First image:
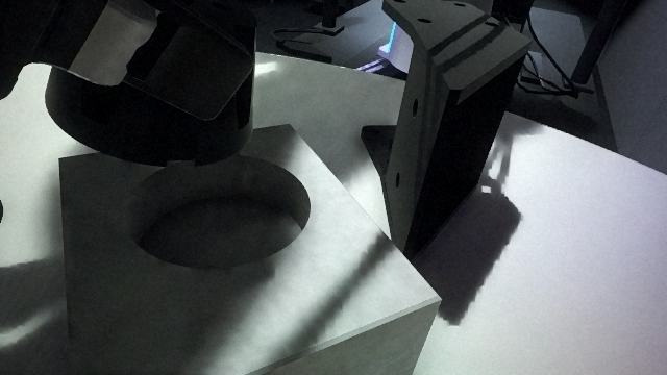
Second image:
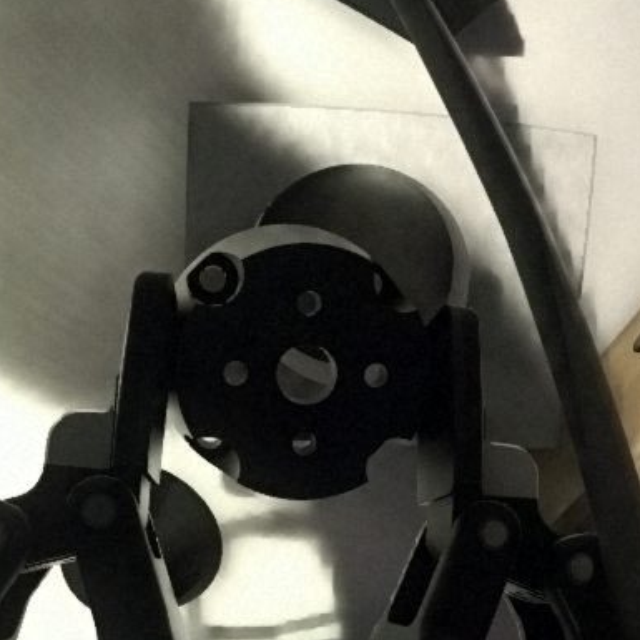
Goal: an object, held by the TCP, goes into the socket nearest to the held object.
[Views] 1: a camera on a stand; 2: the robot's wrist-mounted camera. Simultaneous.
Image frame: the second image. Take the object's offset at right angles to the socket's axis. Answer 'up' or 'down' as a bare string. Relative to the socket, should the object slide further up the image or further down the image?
up

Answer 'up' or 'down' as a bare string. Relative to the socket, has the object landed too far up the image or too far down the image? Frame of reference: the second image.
down

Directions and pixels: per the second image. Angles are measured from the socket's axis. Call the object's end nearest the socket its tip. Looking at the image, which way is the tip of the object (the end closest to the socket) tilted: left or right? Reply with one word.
left

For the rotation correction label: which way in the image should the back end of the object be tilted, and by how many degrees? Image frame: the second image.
Left, 7.9°

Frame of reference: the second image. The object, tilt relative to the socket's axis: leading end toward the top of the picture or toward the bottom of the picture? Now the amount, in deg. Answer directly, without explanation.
11.6° down

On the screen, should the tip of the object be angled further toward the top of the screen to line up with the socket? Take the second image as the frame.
Yes

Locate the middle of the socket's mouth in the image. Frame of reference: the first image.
(221, 202)

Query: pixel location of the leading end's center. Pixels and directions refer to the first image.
(159, 107)

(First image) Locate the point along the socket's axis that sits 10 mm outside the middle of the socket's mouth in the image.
(220, 179)

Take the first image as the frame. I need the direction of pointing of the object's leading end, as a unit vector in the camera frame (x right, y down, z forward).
[-0.35, 0.75, 0.57]

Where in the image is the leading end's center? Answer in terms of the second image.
(286, 356)

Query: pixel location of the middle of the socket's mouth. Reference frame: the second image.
(357, 279)

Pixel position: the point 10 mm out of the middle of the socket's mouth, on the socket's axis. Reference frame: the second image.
(360, 286)

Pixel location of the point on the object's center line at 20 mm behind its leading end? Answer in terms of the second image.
(296, 365)

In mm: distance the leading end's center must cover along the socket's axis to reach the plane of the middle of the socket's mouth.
30.5 mm

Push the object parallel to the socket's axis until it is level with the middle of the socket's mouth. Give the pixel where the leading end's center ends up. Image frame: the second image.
(289, 325)

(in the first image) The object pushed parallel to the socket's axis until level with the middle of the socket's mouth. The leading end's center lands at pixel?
(170, 181)
